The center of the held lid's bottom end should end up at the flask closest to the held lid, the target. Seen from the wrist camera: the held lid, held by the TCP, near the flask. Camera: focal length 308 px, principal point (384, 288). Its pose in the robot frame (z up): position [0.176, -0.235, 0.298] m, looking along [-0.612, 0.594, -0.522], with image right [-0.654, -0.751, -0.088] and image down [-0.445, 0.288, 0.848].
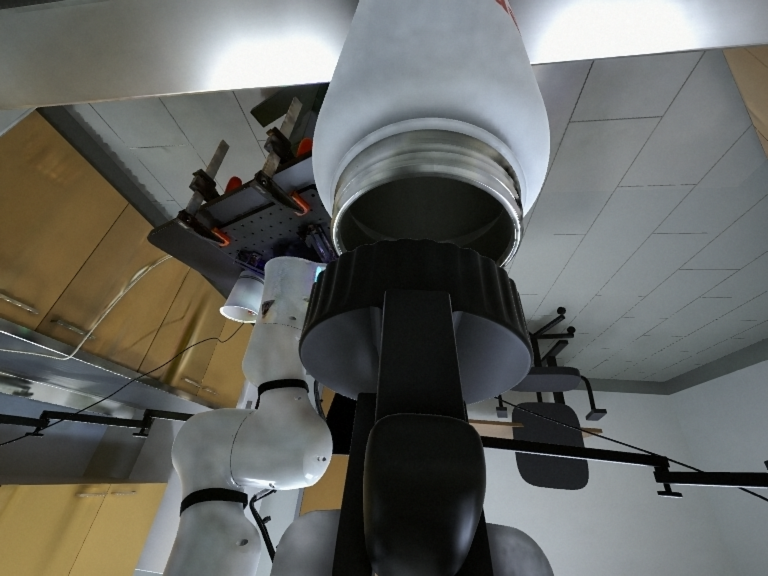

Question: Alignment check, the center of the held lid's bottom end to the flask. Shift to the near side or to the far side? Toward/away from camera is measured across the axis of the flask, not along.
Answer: near side
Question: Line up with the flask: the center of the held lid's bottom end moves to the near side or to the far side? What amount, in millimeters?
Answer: near side, 13.4 mm
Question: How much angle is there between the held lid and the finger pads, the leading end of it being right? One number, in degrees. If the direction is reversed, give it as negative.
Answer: 1
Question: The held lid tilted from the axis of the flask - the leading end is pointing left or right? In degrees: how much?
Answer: left, 1°
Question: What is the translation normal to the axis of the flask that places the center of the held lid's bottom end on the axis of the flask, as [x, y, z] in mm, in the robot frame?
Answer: [8.9, -10.4, 0.0]
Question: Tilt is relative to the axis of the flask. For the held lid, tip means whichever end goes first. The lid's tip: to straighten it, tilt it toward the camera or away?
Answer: Toward, by 8°.
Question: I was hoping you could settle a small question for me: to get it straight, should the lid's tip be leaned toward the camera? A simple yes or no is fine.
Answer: Yes
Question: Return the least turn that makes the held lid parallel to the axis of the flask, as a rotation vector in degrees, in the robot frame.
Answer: [-5, -6, 0]
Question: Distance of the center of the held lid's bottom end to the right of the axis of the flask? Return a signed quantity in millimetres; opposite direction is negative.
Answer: -2.9
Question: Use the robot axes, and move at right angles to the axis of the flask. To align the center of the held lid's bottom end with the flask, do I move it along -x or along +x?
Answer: +x
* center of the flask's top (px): (422, 248)
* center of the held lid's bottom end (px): (411, 311)
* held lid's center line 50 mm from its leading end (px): (406, 479)
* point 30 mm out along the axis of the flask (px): (420, 329)
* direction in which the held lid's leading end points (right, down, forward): [0.09, -0.76, 0.64]
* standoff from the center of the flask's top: 17.3 mm
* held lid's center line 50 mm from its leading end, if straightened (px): (404, 481)
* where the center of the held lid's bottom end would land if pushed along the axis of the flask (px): (413, 270)
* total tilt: 8°
